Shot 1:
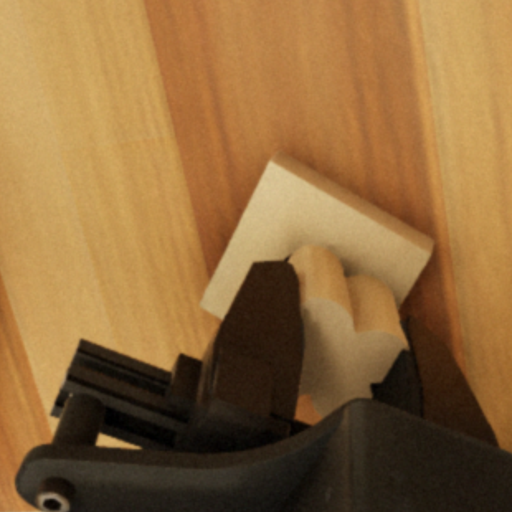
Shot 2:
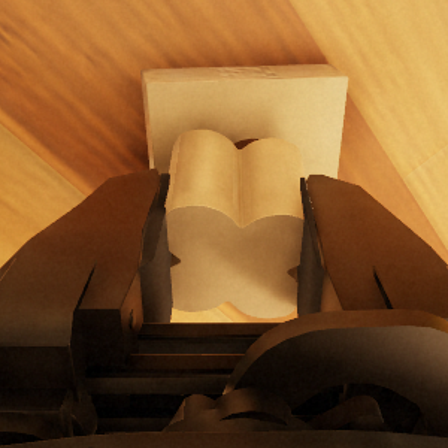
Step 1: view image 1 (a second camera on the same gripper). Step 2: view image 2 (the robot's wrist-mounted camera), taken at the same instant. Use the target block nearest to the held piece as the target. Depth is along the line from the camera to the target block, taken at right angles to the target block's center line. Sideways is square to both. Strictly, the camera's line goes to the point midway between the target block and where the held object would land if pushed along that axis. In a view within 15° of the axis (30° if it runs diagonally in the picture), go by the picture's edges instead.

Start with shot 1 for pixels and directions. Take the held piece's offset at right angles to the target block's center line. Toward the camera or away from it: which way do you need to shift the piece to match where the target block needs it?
Toward
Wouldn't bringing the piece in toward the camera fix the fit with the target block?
Yes
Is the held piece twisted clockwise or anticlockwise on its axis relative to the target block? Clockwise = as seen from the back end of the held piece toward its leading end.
Clockwise
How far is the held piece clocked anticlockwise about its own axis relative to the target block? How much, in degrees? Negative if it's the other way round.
-7
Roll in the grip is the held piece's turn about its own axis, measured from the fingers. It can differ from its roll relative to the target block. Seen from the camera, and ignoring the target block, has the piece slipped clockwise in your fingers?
Yes
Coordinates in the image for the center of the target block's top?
(309, 282)
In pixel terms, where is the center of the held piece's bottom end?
(323, 305)
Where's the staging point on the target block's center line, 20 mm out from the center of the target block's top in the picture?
(291, 319)
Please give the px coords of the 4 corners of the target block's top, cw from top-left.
(269, 160), (436, 251), (346, 394), (195, 310)
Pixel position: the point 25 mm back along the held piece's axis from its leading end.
(332, 361)
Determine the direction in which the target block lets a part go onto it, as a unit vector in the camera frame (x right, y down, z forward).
[0.23, -0.39, 0.89]
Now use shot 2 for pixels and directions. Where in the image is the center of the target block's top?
(250, 173)
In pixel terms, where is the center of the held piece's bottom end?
(233, 184)
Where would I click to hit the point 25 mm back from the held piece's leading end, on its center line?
(234, 262)
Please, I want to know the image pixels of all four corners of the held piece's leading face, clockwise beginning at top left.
(174, 125), (307, 141), (284, 236), (166, 224)
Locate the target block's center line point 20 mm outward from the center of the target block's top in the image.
(279, 220)
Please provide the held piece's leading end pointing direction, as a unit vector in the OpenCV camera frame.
[-0.03, -0.61, 0.79]
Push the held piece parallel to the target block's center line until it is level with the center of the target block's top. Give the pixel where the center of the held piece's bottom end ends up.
(227, 173)
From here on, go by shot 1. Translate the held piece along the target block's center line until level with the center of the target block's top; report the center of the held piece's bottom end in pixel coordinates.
(328, 296)
